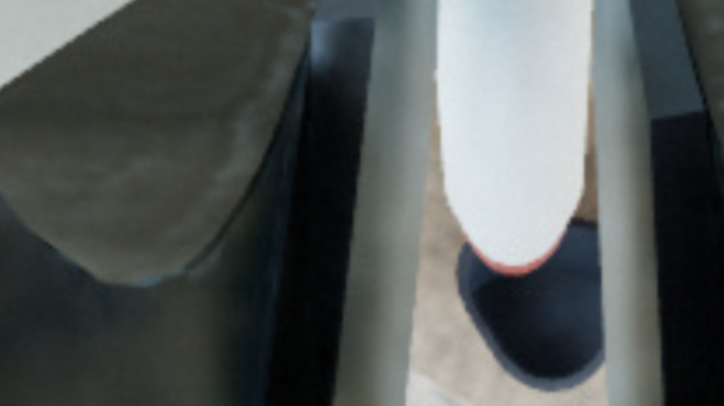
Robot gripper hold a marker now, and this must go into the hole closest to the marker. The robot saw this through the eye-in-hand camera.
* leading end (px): [514, 222]
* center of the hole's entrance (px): [549, 293]
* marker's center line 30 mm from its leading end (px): [512, 74]
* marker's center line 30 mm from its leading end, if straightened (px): [532, 78]
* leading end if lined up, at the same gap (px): [552, 278]
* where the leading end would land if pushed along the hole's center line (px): [512, 239]

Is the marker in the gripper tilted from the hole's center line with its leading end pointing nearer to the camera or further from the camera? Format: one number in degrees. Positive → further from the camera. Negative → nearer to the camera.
-0.3

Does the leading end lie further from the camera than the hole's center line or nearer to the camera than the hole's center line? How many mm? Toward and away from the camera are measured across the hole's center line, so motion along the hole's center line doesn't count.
further, 5 mm
